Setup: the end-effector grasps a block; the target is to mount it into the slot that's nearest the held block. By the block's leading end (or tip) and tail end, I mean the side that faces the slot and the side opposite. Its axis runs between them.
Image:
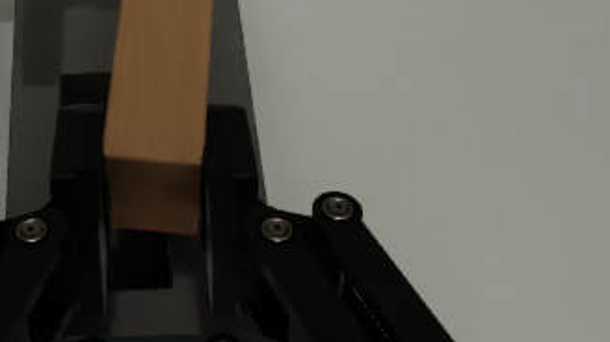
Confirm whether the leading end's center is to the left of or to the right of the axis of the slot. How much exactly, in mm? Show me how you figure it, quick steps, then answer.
Leading end at [160, 124], slot at [111, 172]
Gap along the axis ≈ 13.3 mm
Pushed straight in, it lands at [161, 156]
Its miss has a component of 50.5 px to the right
Scale that way ≈ 4.77 px/mm
Offset = 50.5 / 4.77 = 10.6 mm
So: Right, 10.6 mm
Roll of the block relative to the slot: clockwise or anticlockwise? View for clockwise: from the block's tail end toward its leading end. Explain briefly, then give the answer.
Across its leading end, its midline runs from [118, 120] to [202, 128]
Matched to the slot, that would run from [118, 126] to [202, 122]
So it's rolled about 8° clockwise
So: Clockwise
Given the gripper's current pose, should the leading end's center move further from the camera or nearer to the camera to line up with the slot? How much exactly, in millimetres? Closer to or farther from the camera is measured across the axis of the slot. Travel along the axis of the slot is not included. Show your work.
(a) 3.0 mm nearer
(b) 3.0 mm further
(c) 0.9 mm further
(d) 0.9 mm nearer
Leading end at [160, 124], slot at [111, 172]
Gap along the axis ≈ 13.3 mm
Pushed straight in, it lands at [161, 156]
Its miss has a component of 12.9 px further from the camera
Scale that way ≈ 4.31 px/mm
Offset = 12.9 / 4.31 = 3.0 mm
So: a
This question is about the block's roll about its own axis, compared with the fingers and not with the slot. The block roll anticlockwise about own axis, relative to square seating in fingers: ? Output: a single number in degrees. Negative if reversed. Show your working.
Across its leading end, its midline runs from [118, 120] to [202, 128]
Square in the fingers, that would run from [118, 125] to [202, 124]
So it's rolled about 6° clockwise
So: -6
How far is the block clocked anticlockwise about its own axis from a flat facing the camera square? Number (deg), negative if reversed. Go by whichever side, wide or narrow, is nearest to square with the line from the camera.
-3
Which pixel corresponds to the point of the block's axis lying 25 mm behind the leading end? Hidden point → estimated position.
[162, 58]
